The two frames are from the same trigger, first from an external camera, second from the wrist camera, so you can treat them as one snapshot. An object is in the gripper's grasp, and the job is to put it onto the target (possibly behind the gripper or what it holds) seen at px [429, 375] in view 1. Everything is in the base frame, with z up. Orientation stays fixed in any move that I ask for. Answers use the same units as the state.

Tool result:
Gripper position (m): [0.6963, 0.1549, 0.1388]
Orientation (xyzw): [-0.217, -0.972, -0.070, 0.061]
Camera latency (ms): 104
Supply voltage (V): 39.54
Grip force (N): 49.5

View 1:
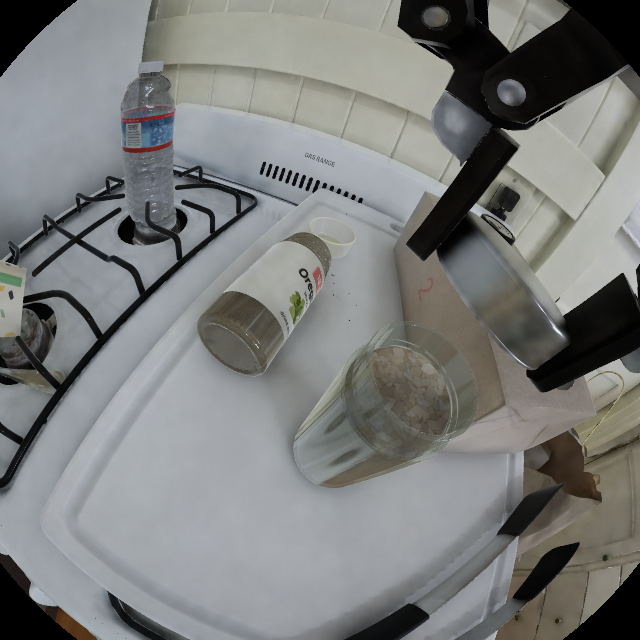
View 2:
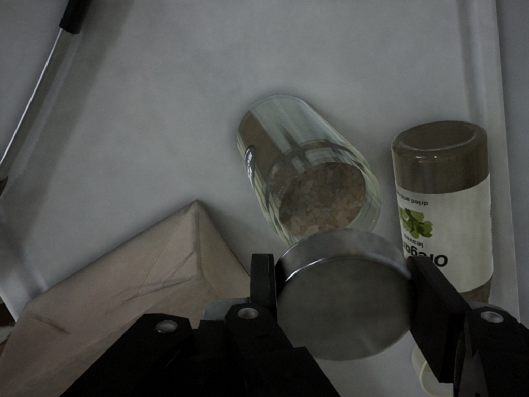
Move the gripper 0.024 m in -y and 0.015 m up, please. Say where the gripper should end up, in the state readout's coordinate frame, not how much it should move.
[0.6963, 0.1309, 0.1538]
